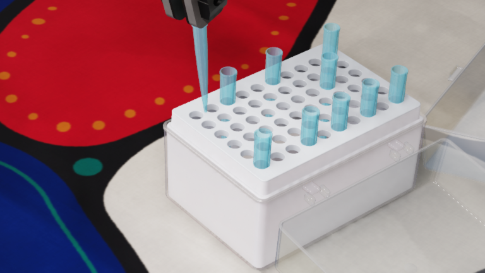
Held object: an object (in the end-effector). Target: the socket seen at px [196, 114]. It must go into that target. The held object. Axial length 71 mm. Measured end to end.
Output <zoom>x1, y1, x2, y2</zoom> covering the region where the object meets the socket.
<zoom>140, 40, 240, 140</zoom>
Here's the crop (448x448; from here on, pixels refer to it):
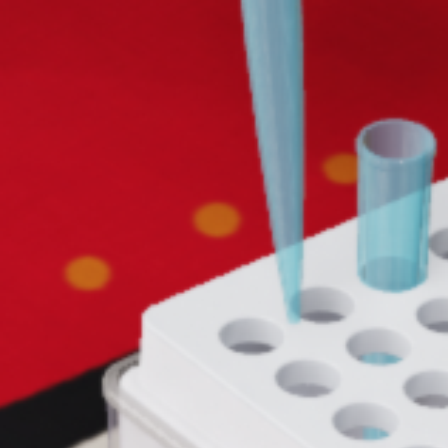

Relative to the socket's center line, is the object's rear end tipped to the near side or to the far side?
Far side

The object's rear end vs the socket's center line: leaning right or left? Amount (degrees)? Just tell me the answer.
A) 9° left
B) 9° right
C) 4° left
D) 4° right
C

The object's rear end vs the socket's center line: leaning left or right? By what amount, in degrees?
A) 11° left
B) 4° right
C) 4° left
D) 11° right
C

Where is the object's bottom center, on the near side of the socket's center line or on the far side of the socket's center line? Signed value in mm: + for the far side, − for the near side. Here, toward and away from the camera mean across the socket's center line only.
2.5

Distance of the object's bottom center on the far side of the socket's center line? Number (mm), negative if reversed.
2.5
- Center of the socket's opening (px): (252, 334)
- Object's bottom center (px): (294, 321)
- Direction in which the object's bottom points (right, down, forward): [0.04, 0.84, 0.54]
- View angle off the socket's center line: 54°

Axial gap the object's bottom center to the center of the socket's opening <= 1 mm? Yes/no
Yes
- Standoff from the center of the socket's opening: 0.3 mm
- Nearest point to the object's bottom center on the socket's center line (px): (252, 332)
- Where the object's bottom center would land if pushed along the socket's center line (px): (294, 323)
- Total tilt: 6°
